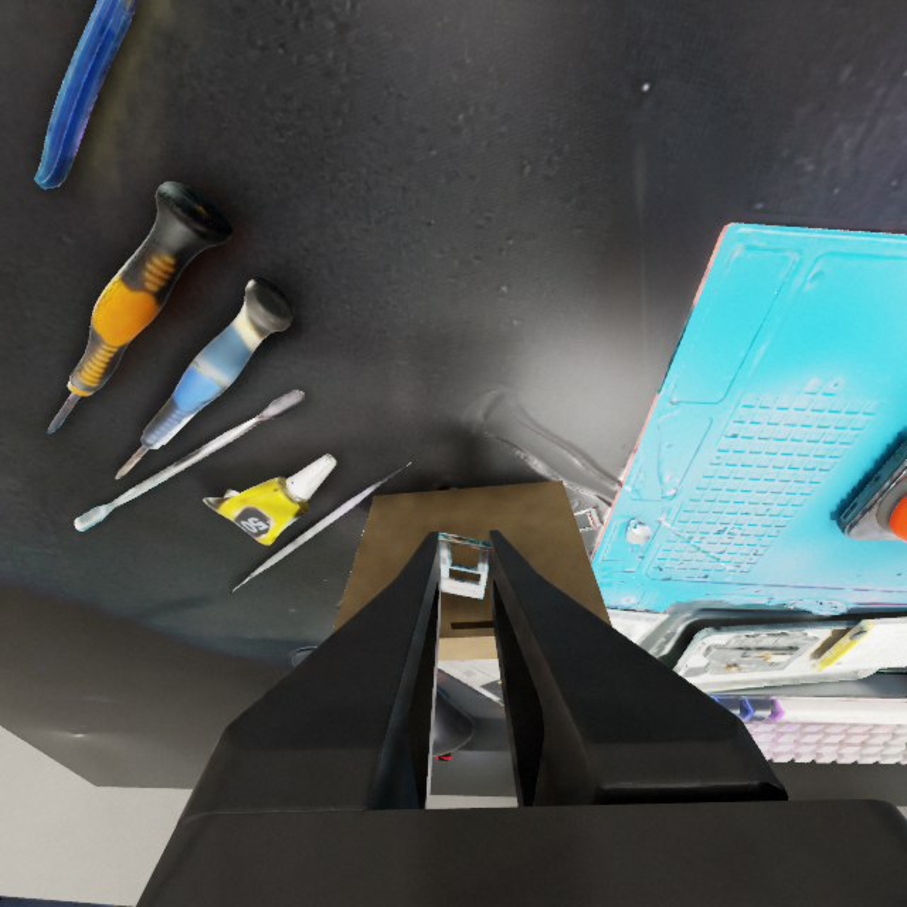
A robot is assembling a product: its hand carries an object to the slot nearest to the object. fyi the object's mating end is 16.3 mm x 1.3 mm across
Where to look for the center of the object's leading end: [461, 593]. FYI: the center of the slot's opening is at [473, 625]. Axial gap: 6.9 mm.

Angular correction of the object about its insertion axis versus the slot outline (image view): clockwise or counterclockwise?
counterclockwise

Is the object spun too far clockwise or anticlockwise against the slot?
clockwise

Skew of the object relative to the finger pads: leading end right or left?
Left

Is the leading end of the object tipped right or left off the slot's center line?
Left

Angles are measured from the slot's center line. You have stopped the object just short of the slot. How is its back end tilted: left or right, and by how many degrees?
Right, 7°

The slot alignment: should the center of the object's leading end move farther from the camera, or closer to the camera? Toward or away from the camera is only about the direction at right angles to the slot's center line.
Closer

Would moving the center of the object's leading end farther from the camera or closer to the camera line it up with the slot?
Closer

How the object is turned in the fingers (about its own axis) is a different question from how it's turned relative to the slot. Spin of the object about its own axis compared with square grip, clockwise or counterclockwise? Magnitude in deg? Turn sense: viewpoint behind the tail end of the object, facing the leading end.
12 degrees clockwise

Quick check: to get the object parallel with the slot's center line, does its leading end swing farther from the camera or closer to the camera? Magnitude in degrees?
12 degrees closer

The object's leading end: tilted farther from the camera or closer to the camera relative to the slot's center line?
Farther
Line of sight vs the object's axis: 24 degrees
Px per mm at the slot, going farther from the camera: 2.6
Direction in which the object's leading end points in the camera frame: [-0.02, 0.70, 0.71]
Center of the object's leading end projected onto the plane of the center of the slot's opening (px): [464, 604]
